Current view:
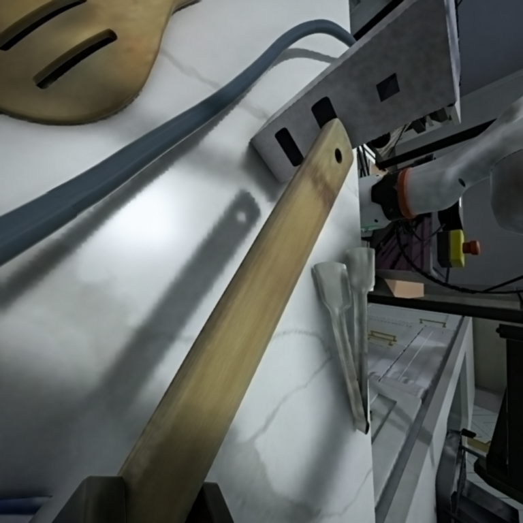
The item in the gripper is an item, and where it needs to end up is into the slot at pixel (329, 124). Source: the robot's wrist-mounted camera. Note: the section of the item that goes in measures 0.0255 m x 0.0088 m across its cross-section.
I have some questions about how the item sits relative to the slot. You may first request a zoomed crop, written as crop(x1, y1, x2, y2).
crop(150, 30, 420, 300)
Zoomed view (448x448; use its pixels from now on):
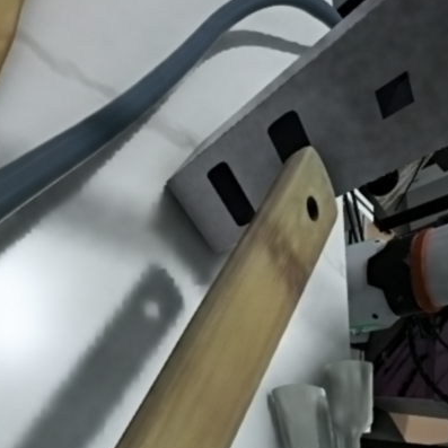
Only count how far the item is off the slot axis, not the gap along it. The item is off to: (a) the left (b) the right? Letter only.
b
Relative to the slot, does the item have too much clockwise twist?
Yes.
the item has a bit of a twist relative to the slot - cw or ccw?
cw
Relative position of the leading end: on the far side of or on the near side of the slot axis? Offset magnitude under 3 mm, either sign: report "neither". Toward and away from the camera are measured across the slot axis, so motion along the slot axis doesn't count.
Near side
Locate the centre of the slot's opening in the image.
(297, 156)
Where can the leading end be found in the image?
(316, 180)
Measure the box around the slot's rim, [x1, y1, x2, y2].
[265, 106, 327, 197]
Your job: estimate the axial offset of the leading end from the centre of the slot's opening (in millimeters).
19.2 mm
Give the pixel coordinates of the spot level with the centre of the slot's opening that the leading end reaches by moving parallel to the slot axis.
(332, 151)
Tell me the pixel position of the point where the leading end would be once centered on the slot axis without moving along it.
(279, 183)
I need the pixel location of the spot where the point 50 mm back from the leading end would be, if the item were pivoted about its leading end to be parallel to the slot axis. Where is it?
(263, 278)
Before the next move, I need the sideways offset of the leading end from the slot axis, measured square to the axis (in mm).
12.6 mm
